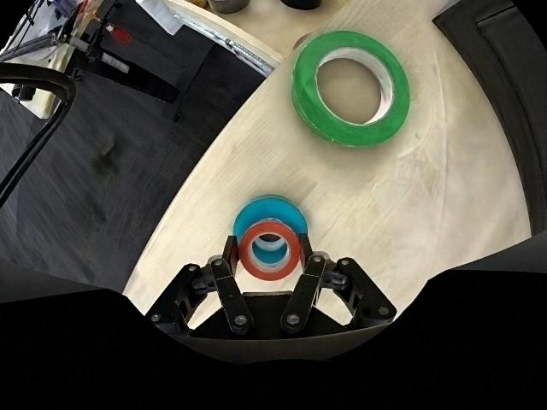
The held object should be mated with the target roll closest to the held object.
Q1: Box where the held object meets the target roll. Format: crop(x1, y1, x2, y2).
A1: crop(200, 130, 370, 300)
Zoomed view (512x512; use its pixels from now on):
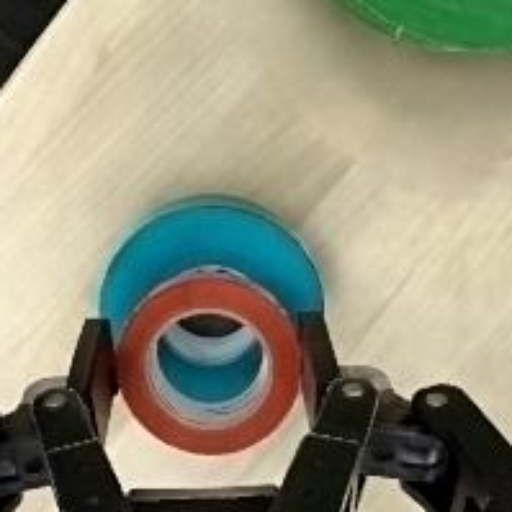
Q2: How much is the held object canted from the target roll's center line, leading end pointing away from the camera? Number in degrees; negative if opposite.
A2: 12
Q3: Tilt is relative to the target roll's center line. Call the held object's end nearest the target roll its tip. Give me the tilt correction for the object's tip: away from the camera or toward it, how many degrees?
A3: Toward the camera, 12°
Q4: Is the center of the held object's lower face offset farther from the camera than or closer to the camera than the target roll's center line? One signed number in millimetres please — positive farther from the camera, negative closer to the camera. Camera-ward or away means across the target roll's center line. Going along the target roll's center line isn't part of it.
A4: 8
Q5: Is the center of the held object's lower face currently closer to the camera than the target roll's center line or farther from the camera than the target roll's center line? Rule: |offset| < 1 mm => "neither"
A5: Farther
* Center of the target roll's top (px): (211, 317)
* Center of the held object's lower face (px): (209, 353)
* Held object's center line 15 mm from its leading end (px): (208, 365)
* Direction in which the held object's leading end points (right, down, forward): [0.00, -0.04, 1.00]
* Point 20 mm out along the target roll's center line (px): (210, 343)
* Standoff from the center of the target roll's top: 9 mm
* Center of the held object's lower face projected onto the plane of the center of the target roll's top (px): (210, 340)
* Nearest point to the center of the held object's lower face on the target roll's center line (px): (210, 329)
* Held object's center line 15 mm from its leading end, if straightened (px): (209, 375)
